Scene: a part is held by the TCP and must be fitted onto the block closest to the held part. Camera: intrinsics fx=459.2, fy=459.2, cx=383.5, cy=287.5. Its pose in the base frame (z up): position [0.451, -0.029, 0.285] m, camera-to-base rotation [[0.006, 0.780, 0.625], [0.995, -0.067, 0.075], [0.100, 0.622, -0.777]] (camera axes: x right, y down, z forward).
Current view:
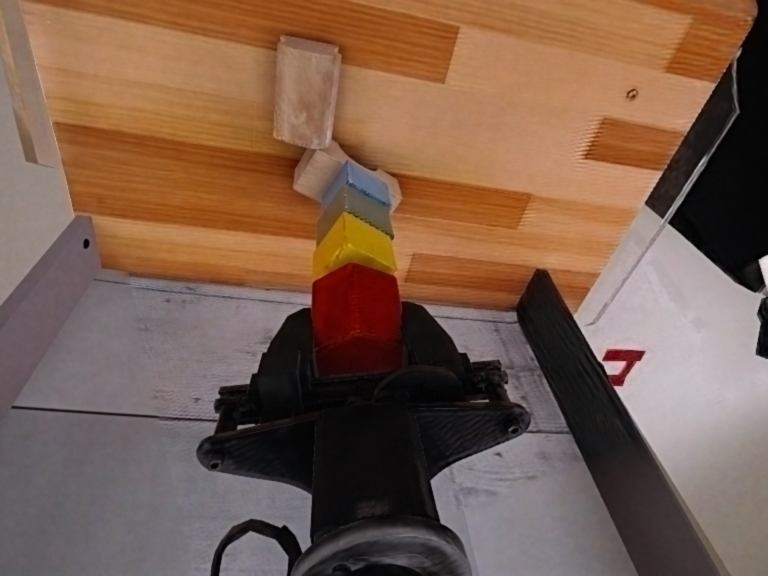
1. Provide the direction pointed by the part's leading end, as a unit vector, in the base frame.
[-0.08, 0.00, -1.00]
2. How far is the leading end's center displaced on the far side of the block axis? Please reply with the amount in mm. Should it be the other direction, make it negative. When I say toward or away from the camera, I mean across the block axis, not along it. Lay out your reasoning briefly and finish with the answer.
Leading end at [355, 296], block at [354, 279]
Gap along the axis ≈ 4.9 mm
Pushed straight on, it lands at [355, 289]
Its miss has a component of 10.0 px further from the camera
Scale that way ≈ 1.7 px/mm
Offset = 10.0 / 1.7 = 5.9 mm
Answer: 5.9
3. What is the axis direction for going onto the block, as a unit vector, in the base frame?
[0.00, 0.00, -1.00]
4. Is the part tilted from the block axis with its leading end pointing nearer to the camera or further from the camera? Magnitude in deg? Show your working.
If it were straight, the part would be seen about 40° from end-on
It's seen about 44° from end-on
Its rear end leans 44 - 40 = 4° further from the camera, so its leading end points nearer to the camera
Answer: 4° nearer
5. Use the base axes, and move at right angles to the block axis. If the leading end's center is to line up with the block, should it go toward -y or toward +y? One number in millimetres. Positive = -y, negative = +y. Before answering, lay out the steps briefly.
Move to the right ≈ 0.0 mm, along [-0.02, 1.00, 0.00]
Move further from the camera ≈ -5.9 mm, along [1.00, 0.02, 0.00]
y: 0.0 × 1.0 + -5.9 × 0.02 = -0.1 mm
Answer: 0.1
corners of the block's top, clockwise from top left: [346, 242], [397, 270], [361, 312], [311, 288]
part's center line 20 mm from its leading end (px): [358, 328]
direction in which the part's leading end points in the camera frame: [-0.10, -0.68, 0.72]
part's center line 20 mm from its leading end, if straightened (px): [358, 326]
